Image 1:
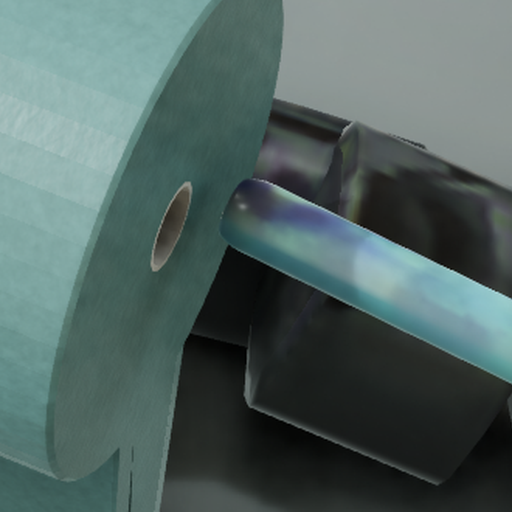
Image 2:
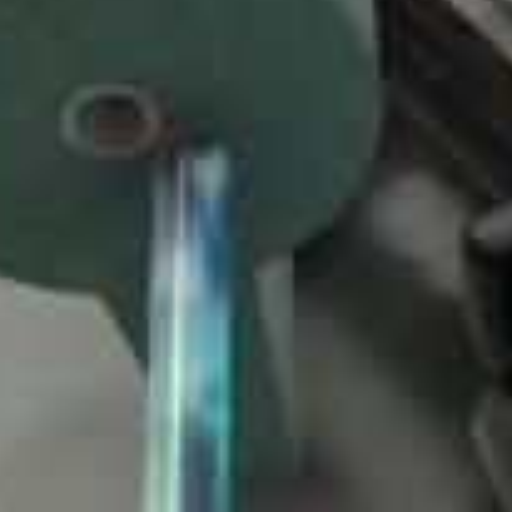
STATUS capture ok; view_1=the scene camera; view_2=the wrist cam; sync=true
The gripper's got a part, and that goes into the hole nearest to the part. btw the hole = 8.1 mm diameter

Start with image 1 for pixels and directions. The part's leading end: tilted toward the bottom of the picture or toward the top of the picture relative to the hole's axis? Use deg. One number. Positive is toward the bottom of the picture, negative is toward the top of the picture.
-4
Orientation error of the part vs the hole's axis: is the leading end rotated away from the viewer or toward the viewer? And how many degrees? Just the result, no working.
Toward, 2 deg
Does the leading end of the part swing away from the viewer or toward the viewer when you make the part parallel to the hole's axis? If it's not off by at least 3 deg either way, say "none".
none
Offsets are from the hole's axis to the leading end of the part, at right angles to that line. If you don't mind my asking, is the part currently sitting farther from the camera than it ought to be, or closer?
farther
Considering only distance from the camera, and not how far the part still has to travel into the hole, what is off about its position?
It is too far from the camera
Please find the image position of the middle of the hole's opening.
(171, 226)
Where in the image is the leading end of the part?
(230, 205)
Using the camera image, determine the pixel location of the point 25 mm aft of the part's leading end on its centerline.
(464, 318)
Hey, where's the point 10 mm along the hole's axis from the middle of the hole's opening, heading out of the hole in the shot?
(267, 264)
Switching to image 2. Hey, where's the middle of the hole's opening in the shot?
(110, 122)
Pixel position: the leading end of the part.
(192, 152)
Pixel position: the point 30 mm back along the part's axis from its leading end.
(188, 413)
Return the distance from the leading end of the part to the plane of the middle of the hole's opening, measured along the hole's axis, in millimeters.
3.1 mm
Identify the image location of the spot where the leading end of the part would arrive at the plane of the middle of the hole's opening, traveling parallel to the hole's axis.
(192, 130)
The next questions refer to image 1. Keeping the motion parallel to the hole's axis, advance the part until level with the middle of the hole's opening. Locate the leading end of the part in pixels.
(202, 194)
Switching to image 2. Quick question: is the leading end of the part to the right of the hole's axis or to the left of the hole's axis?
Right
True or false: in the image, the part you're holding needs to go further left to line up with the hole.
True
